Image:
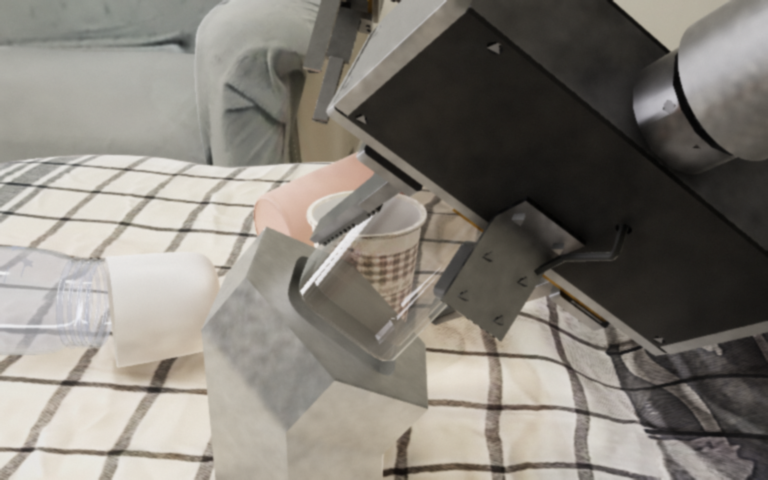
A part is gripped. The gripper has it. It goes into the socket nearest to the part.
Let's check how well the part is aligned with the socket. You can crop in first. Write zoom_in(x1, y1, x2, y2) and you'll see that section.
zoom_in(210, 120, 510, 420)
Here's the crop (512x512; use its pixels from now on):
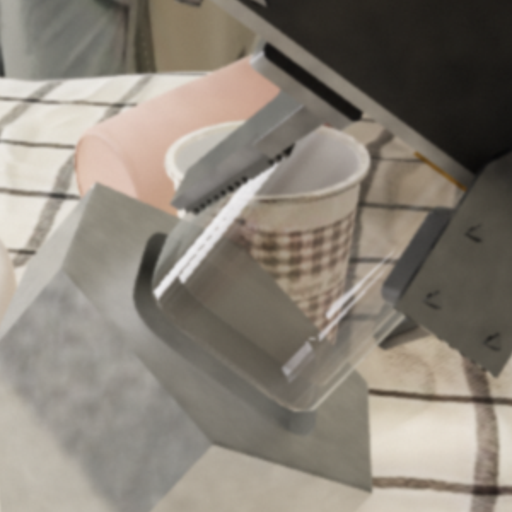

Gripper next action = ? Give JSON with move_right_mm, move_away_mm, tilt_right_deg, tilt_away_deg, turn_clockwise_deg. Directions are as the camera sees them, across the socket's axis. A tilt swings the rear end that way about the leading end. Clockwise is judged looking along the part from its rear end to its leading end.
{"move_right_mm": 0.0, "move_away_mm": -0.8, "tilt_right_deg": 1, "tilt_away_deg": -1, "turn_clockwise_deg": -3}

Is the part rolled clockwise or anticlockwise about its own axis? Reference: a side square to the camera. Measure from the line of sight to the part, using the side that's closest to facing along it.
Anticlockwise

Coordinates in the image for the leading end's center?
(236, 323)

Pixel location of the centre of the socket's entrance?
(230, 330)

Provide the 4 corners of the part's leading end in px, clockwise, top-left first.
(170, 228), (317, 340), (308, 429), (141, 304)

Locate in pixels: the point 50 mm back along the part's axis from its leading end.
(348, 196)

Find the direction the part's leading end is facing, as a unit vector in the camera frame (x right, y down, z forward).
[-0.63, 0.72, 0.29]

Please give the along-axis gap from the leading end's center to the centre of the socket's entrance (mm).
2 mm

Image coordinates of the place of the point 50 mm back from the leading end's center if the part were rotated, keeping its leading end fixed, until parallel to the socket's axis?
(349, 198)

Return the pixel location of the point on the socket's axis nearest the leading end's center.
(235, 324)

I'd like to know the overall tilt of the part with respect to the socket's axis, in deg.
1.2 degrees
